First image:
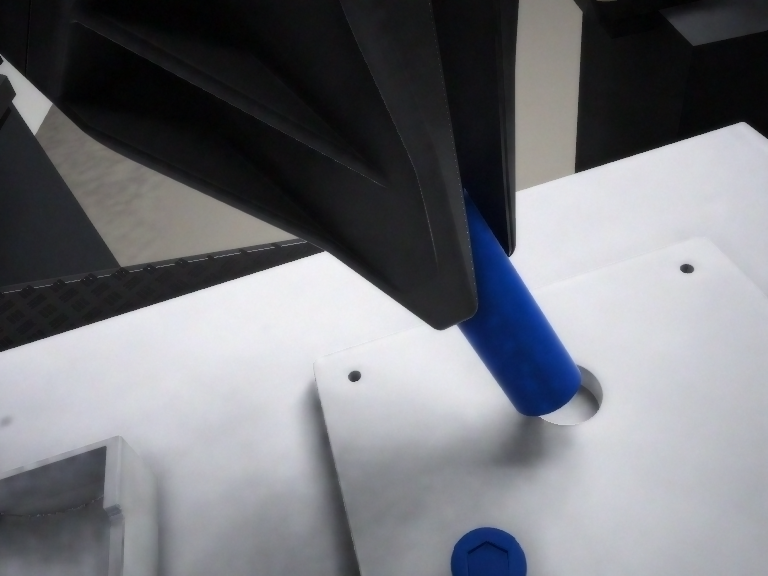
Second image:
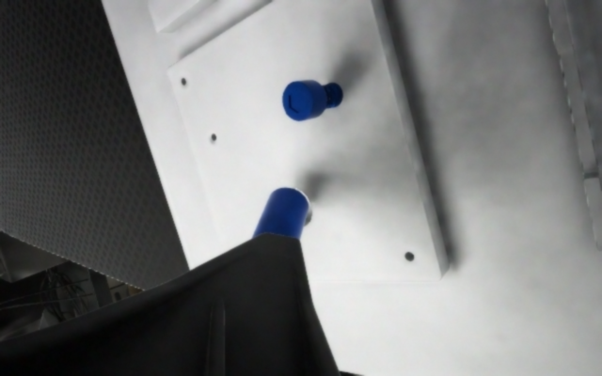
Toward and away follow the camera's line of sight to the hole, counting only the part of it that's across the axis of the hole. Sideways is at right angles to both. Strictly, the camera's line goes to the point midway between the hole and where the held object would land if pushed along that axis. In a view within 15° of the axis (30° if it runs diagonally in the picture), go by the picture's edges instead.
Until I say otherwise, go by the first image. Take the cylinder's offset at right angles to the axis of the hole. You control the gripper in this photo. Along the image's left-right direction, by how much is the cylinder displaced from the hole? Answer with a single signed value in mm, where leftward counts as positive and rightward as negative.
+3 mm
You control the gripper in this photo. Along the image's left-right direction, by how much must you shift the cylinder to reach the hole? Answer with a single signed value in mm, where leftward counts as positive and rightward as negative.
-3 mm
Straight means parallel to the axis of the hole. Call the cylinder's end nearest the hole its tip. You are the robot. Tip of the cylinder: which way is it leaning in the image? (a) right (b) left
a
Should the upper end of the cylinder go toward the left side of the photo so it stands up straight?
No
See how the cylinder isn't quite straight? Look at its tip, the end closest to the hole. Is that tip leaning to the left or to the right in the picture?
Right
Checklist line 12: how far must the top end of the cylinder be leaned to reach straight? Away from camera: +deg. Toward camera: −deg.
-13°
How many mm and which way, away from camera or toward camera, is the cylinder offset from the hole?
6 mm toward the camera.
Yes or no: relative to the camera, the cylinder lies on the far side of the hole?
No
